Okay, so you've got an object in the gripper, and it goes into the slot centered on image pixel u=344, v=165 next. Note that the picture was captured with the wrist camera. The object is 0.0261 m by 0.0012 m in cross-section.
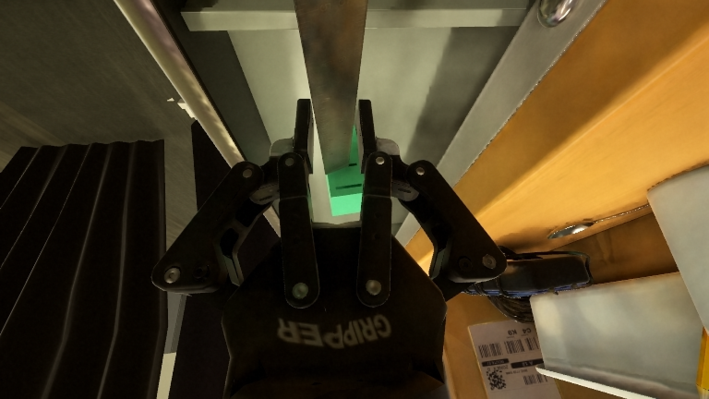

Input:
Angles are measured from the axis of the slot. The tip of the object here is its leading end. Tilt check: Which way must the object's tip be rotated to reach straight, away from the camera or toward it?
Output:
The tip must be rotated 16° toward the camera.
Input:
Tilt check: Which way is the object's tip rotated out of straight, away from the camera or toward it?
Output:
The tip is rotated 16° away from the camera.
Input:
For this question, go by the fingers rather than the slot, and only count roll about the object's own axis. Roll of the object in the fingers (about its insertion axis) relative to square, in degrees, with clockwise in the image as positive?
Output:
-21°
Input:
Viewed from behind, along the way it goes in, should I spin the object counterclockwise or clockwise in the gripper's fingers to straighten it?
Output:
clockwise
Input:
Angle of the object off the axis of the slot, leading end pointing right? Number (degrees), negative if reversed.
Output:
0
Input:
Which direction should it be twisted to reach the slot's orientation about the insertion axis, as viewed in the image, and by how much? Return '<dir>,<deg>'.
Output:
clockwise,13
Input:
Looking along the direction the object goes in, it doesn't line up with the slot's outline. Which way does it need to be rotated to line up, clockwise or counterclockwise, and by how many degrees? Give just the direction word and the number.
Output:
clockwise 13
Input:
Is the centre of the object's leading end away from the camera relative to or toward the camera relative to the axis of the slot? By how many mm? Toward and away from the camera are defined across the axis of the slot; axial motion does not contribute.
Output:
13.2 mm toward
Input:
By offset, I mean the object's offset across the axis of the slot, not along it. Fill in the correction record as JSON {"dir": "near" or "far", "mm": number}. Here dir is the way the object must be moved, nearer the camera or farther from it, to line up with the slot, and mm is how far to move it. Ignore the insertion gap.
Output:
{"dir": "far", "mm": 13.2}
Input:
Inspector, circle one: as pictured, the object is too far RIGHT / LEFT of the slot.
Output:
Left
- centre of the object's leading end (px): (337, 170)
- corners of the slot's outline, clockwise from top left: (331, 166), (356, 163), (357, 165), (332, 168)
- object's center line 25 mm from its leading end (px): (336, 161)
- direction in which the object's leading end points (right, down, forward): [-0.06, 0.20, 0.98]
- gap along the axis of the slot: 11.1 mm
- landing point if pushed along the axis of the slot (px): (337, 175)
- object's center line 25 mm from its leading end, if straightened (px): (336, 155)
